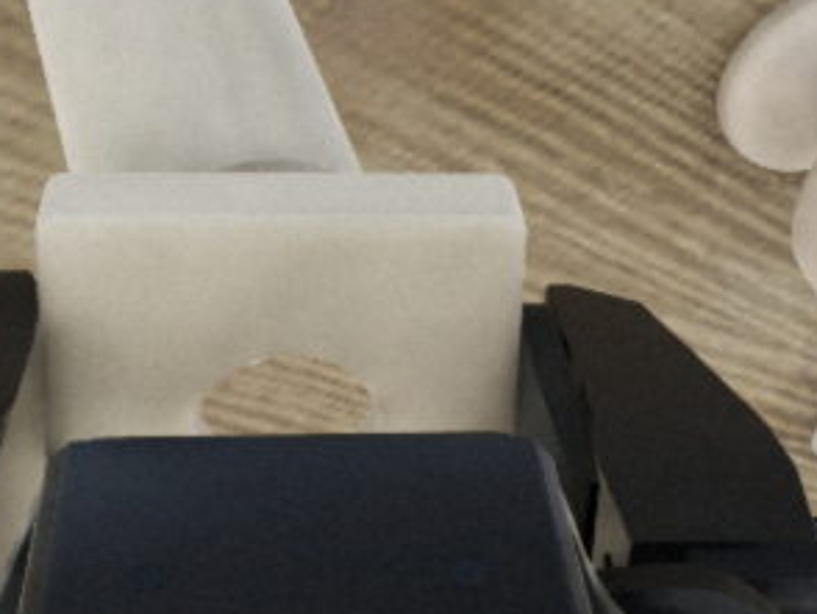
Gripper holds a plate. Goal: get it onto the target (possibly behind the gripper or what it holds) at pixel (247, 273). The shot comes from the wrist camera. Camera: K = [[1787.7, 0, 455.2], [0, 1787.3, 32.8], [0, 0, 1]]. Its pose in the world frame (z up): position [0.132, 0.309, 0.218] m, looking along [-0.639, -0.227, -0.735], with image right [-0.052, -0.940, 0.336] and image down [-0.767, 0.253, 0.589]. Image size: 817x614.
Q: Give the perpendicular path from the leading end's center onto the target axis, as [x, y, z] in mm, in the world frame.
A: [2.2, -0.2, 0.0]

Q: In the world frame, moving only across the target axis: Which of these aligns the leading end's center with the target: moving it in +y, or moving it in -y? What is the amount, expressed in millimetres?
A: -y, 0.2 mm

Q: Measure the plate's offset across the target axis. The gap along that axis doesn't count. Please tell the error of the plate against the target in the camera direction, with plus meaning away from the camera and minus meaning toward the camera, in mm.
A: +2.2 mm

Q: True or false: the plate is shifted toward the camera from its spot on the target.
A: False

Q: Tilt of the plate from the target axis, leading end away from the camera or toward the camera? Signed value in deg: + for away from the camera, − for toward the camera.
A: 19

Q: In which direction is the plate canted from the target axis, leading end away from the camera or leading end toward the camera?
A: away

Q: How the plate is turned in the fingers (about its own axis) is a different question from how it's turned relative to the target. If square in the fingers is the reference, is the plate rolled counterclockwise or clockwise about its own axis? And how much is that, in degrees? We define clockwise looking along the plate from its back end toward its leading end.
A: counterclockwise, 1°

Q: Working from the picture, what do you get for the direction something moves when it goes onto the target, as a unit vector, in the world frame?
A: [0.00, 0.00, -1.00]

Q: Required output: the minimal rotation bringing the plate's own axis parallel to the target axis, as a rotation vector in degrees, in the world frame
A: [12, -18, 0]

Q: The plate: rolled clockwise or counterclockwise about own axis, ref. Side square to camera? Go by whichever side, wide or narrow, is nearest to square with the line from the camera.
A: clockwise

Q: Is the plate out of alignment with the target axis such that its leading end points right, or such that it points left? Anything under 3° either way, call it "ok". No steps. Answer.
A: right
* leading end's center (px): [281, 379]
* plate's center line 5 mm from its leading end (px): [282, 408]
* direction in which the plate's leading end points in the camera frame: [-0.10, -0.37, 0.92]
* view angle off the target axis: 47°
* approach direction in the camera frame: [-0.34, -0.59, 0.73]
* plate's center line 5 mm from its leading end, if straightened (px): [295, 418]
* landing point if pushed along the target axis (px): [248, 288]
